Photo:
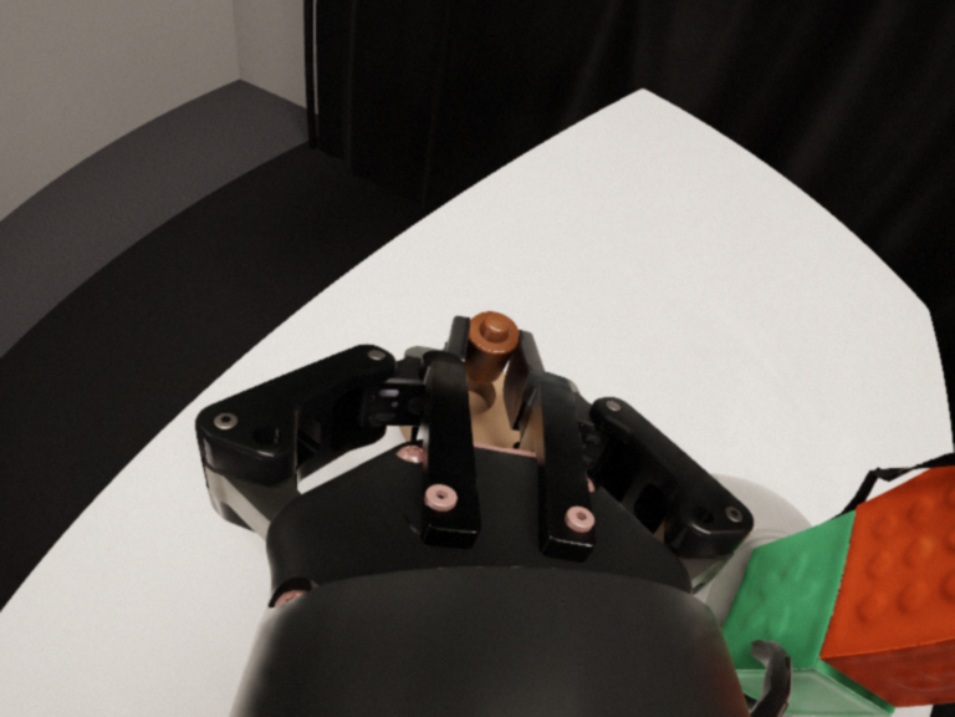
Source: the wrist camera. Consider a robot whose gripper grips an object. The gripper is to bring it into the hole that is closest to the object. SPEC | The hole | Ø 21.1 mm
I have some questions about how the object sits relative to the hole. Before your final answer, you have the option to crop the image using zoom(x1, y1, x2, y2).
zoom(380, 290, 540, 450)
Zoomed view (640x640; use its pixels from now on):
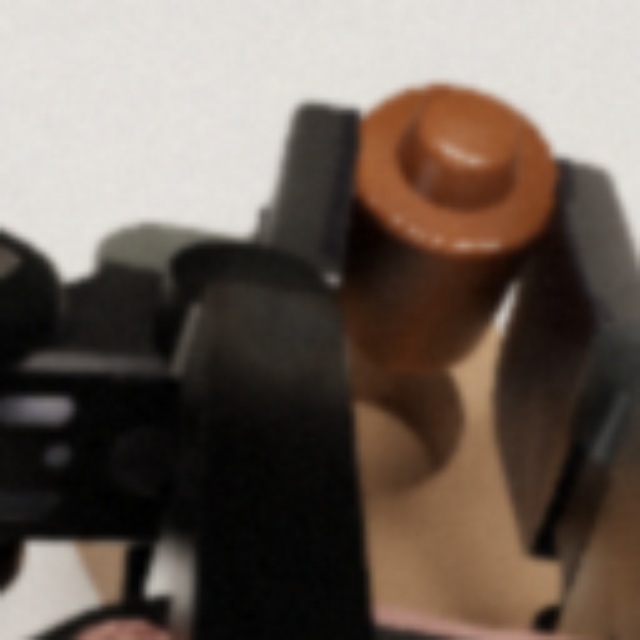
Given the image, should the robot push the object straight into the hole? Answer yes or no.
Yes. It's lined up and straight, so slide it straight in.
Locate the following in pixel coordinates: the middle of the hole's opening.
[373, 409]
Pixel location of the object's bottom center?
[409, 304]
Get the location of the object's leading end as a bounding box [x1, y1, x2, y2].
[326, 236, 490, 376]
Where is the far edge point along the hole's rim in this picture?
[399, 334]
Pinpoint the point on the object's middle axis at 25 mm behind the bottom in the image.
[458, 158]
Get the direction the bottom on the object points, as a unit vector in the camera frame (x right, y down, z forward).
[-0.17, 0.55, 0.82]
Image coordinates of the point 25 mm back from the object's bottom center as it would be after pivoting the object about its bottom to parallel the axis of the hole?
[459, 163]
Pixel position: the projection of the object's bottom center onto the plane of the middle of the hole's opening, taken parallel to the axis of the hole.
[371, 409]
